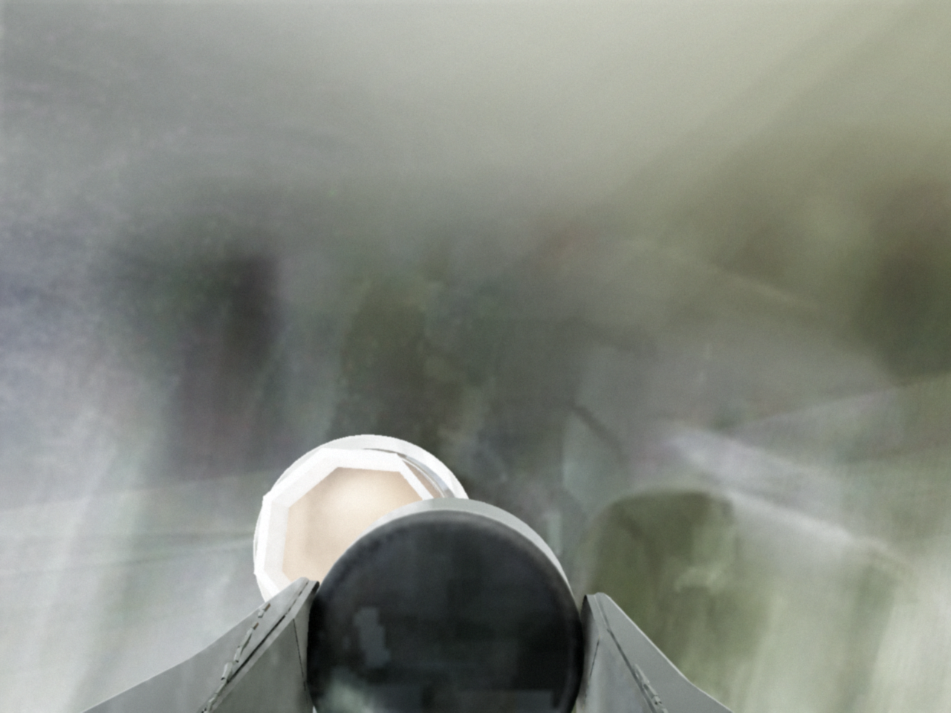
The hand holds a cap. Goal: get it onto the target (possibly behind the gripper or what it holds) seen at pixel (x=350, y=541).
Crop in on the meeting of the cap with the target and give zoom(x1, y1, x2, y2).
zoom(140, 143, 710, 713)
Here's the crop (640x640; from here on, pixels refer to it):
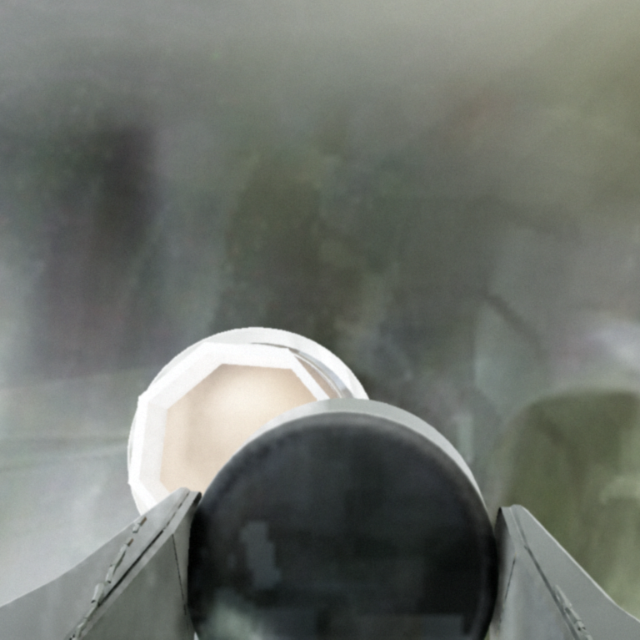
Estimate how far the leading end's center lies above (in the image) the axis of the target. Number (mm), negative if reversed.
-12.3
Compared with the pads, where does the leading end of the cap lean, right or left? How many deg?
0°
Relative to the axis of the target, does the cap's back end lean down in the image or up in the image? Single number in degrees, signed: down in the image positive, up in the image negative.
9
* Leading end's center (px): (346, 540)
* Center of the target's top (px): (236, 446)
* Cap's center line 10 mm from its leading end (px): (343, 556)
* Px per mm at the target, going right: 7.1
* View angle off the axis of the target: 7°
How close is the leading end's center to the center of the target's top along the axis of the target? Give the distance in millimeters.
Can't tell exactly when looking along the axis: about 8 to 26 mm. A look from the side would help.
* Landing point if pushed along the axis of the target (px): (348, 536)
